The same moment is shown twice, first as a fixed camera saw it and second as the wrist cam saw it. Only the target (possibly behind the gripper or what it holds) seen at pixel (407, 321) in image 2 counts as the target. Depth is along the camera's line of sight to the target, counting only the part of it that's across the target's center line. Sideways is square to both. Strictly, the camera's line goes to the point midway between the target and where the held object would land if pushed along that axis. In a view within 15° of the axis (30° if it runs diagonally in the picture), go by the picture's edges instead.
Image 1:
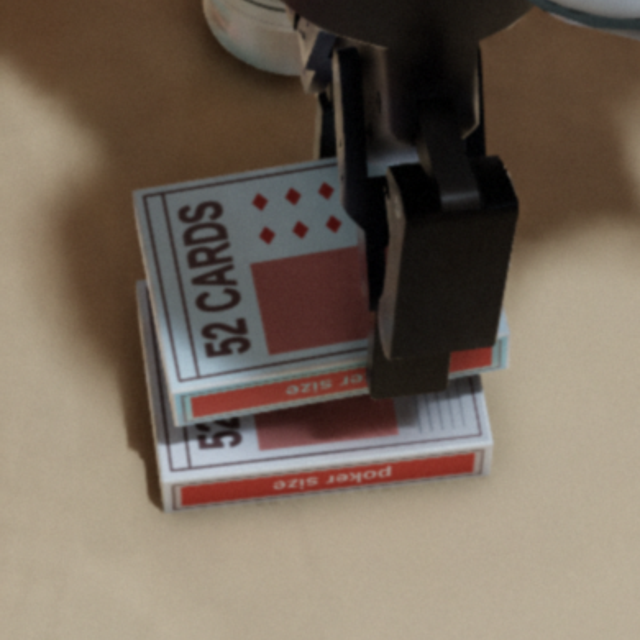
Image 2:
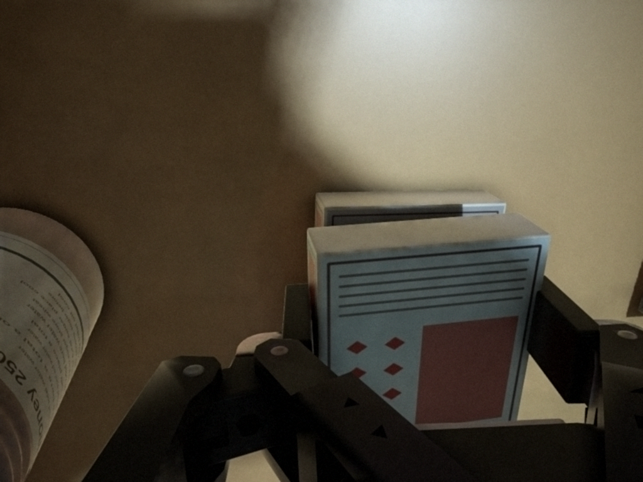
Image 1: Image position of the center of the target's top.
(312, 360)
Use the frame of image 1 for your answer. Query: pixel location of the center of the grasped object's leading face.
(320, 297)
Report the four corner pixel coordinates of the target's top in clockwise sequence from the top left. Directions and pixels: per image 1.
(134, 278), (456, 244), (495, 444), (160, 483)
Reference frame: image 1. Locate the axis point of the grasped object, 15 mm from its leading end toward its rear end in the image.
(319, 266)
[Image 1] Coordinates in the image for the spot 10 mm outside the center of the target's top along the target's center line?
(313, 341)
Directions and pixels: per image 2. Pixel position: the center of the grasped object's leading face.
(407, 346)
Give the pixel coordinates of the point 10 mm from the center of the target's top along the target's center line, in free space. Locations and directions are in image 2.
(416, 335)
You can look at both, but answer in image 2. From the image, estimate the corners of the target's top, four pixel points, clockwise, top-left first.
(323, 206), (508, 202), (473, 412), (316, 428)
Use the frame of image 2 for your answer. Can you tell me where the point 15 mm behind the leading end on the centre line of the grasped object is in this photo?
(423, 374)
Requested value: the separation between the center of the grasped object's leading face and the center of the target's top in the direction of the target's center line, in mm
20.5 mm
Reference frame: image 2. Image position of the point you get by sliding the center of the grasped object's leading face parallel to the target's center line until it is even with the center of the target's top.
(389, 315)
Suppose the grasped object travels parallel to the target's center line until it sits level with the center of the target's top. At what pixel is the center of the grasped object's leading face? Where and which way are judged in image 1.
(320, 337)
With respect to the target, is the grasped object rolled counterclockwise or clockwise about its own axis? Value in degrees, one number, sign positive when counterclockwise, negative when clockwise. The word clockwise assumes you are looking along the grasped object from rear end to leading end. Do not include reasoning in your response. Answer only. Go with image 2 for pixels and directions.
3
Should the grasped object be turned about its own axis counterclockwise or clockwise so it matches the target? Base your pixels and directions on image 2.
Clockwise
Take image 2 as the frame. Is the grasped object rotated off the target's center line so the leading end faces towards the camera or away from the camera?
Towards
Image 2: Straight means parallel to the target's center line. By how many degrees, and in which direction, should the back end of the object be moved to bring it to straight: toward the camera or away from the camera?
2°, toward the camera
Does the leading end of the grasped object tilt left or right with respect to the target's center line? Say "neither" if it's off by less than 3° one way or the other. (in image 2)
neither
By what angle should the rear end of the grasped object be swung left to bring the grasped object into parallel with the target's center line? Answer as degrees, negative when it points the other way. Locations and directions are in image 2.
-1
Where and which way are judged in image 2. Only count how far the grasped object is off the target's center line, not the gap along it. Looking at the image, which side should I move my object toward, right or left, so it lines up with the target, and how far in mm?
Right, 4.4 mm
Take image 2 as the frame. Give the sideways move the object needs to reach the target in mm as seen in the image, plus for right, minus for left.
+4.4 mm
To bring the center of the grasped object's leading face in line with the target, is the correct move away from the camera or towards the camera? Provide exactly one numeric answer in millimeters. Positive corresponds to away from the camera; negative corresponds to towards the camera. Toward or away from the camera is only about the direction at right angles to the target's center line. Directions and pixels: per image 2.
6.3
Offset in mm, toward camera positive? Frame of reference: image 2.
6.3 mm
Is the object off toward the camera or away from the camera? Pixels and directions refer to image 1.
away from the camera
